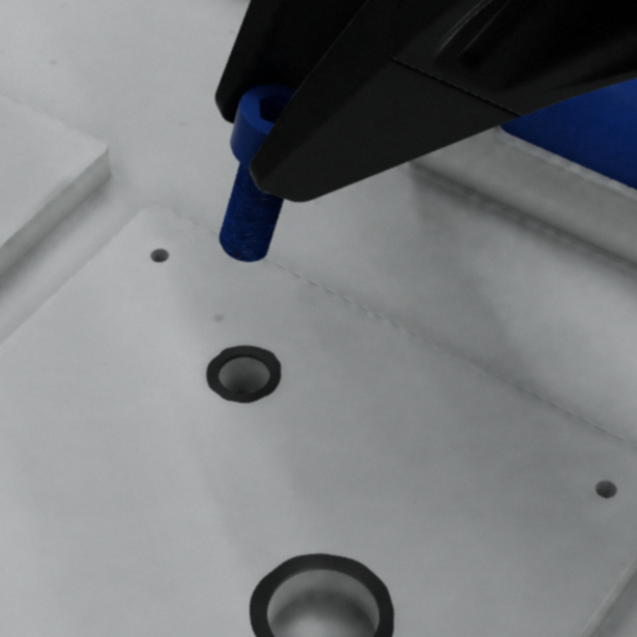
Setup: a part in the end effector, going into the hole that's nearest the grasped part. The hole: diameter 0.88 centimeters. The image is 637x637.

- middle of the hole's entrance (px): (244, 373)
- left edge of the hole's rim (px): (218, 374)
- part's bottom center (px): (243, 244)
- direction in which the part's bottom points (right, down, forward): [-0.16, 0.70, 0.69]
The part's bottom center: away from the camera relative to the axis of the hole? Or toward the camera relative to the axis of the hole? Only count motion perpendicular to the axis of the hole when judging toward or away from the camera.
away
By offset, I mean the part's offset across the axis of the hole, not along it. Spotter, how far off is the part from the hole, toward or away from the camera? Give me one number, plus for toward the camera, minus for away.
-2.7 mm
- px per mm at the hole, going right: 5.9
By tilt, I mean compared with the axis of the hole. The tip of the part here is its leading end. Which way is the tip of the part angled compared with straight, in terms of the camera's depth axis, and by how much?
Toward the camera, 2°
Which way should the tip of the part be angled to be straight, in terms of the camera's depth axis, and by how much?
Away from the camera, 2°
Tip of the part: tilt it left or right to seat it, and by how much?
Right by 12°
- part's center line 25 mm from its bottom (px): (275, 127)
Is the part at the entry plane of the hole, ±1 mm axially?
no
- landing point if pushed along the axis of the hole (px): (246, 361)
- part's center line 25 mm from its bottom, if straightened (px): (239, 130)
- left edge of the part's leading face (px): (217, 241)
